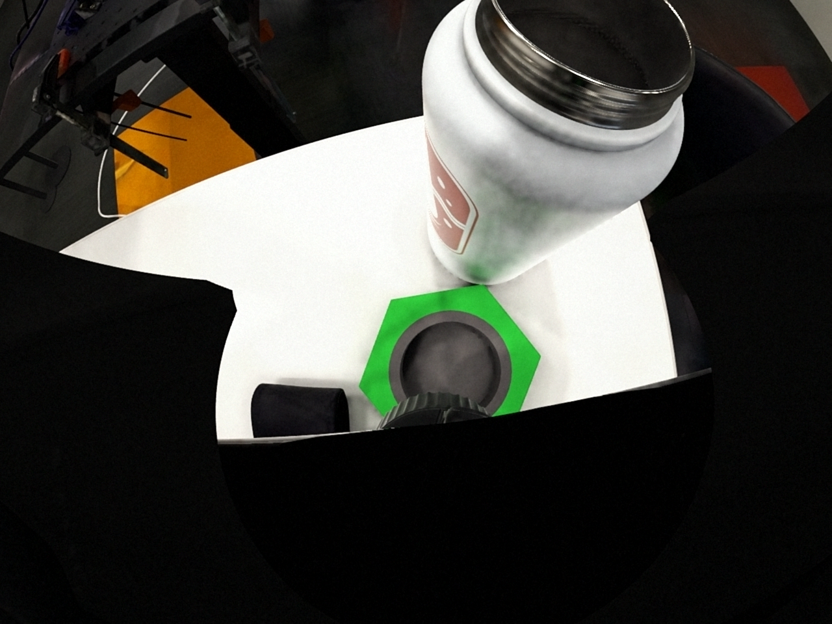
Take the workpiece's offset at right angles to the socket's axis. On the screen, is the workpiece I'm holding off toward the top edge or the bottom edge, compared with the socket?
bottom

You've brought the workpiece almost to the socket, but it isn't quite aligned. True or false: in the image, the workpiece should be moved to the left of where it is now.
False

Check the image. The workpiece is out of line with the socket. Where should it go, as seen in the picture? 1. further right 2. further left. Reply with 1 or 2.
1

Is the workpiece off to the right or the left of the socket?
It's off to the left.

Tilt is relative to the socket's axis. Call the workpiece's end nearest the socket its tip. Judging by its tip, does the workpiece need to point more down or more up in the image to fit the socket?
down

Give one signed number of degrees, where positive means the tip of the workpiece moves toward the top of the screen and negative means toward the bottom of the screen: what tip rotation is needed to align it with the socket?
-9.3
